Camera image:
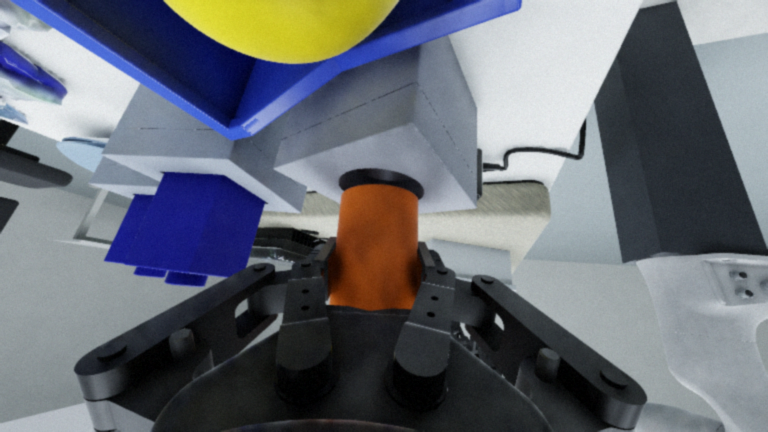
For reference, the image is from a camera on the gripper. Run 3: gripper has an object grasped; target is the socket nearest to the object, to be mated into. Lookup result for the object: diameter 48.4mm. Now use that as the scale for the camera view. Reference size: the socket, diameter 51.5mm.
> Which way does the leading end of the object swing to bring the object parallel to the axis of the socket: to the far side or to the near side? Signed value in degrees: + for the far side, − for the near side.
+1
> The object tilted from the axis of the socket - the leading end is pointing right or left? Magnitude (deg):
left, 4°
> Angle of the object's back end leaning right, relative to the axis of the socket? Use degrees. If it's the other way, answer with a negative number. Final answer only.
+4
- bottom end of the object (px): [379, 199]
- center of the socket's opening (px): [381, 189]
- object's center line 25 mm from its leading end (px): [377, 238]
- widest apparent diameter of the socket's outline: 86 px
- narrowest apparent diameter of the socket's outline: 35 px
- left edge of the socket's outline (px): [338, 184]
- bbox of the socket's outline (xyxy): [338, 168, 423, 205]
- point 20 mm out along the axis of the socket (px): [376, 220]
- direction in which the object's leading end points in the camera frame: [0.05, -0.95, 0.30]
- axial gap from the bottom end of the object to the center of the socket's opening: 4.7 mm
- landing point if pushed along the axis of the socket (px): [380, 193]
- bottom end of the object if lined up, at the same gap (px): [380, 196]
